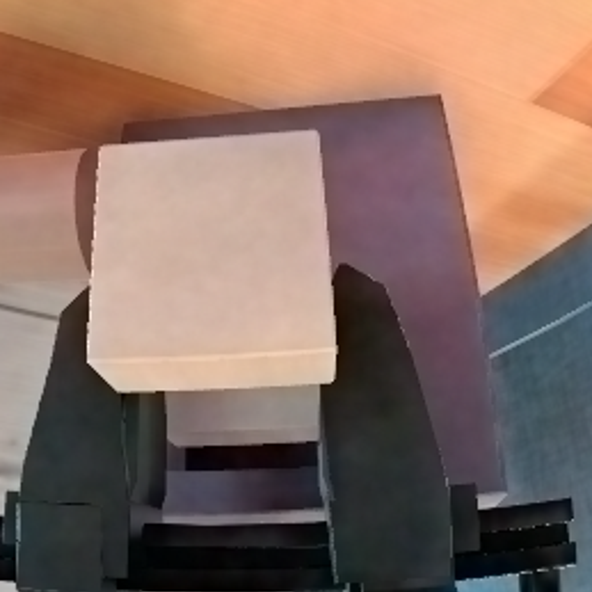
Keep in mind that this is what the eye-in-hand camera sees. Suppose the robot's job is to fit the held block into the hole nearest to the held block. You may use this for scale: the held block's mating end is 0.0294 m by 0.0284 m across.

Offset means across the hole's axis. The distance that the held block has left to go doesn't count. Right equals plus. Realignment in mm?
-3.9 mm
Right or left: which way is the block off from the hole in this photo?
It's off to the right.
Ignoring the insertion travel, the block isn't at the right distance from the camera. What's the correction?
Bring it closer to the camera.
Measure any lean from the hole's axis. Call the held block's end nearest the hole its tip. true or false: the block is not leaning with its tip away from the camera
false
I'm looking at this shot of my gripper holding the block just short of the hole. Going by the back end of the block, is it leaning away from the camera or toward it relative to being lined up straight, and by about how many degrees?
Toward the camera, 6°
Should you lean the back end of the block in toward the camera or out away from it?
away
